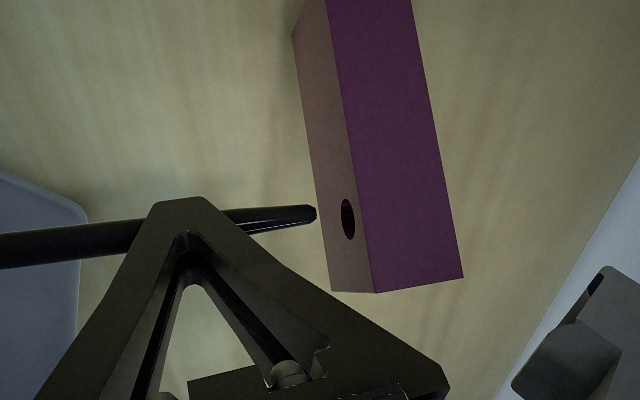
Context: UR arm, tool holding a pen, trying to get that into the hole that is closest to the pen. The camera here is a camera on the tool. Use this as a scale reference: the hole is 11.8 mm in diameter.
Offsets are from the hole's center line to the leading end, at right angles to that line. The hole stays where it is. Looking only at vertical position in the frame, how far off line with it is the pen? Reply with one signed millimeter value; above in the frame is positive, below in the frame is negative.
+2.9 mm
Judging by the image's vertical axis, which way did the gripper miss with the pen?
Up
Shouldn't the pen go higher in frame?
No
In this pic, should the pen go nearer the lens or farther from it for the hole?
Nearer
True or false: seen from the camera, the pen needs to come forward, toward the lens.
True
